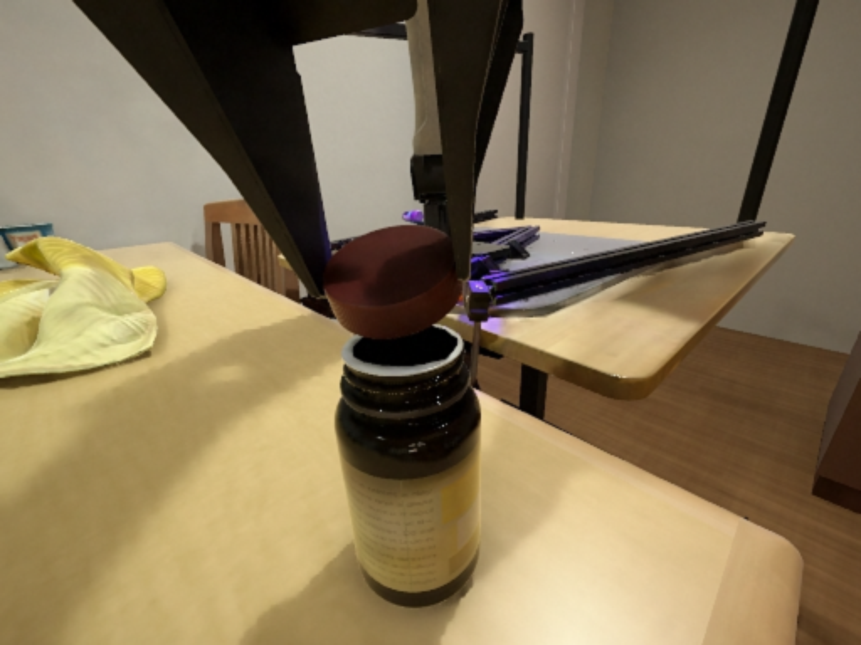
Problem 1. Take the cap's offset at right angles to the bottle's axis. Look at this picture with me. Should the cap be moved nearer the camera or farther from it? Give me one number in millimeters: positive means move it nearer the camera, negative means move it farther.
+9 mm
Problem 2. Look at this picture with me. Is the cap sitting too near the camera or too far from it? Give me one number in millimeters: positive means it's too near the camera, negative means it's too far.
-9 mm
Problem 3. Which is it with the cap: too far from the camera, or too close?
Too far from the camera, 9 mm.
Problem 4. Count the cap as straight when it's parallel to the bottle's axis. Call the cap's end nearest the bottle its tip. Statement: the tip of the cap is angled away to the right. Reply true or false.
true
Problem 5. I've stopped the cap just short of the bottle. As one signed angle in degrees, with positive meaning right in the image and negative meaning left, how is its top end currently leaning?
-10°
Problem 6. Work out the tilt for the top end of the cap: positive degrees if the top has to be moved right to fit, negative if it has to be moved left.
+10°
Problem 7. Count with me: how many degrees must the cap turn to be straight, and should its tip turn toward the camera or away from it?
22 degrees, toward the camera.
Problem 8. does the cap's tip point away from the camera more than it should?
yes
